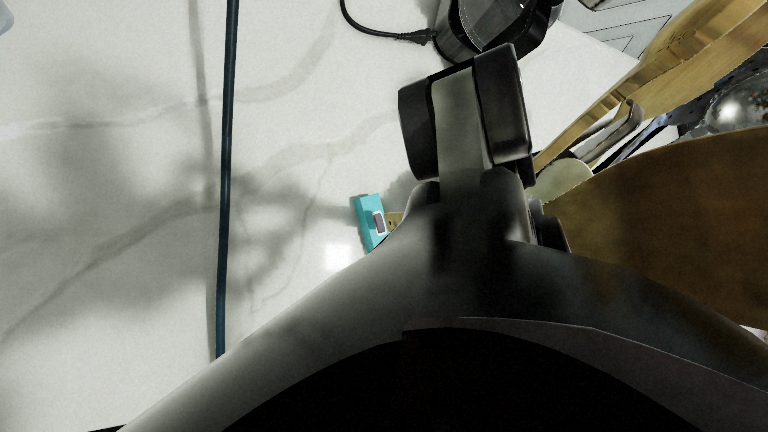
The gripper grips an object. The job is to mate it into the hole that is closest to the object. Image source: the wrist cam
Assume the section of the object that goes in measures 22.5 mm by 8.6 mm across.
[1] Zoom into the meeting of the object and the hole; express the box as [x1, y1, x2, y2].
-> [330, 170, 430, 270]
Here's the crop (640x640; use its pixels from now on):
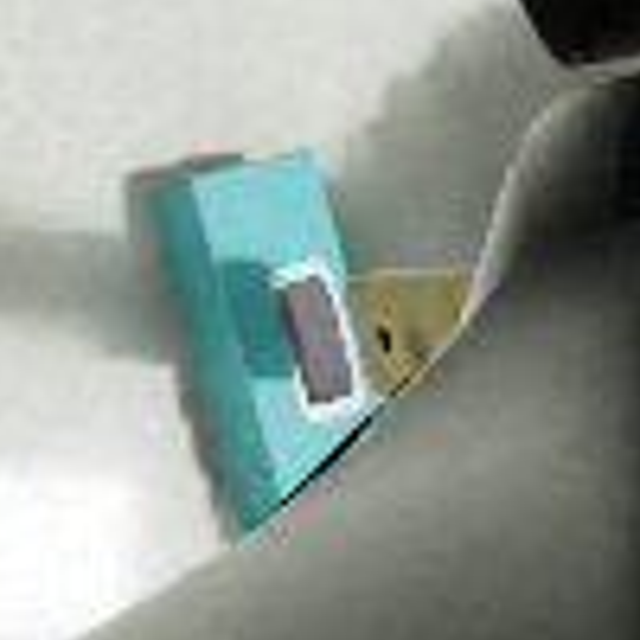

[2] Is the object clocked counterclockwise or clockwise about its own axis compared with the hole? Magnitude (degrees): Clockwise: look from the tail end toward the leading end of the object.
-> 0°

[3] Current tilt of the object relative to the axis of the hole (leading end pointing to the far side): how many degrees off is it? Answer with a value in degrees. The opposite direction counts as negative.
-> 0

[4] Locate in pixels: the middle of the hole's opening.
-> [317, 340]

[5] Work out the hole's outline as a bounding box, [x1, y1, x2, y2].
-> [276, 274, 354, 407]

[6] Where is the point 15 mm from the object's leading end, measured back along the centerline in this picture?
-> [407, 333]

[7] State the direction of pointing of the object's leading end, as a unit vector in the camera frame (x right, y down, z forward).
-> [-0.40, 0.01, 0.92]

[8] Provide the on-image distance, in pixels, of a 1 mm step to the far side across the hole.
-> 4.6

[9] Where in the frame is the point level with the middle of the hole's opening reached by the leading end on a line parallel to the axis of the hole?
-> [310, 339]

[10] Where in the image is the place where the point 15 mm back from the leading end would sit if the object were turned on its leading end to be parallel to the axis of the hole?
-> [407, 328]
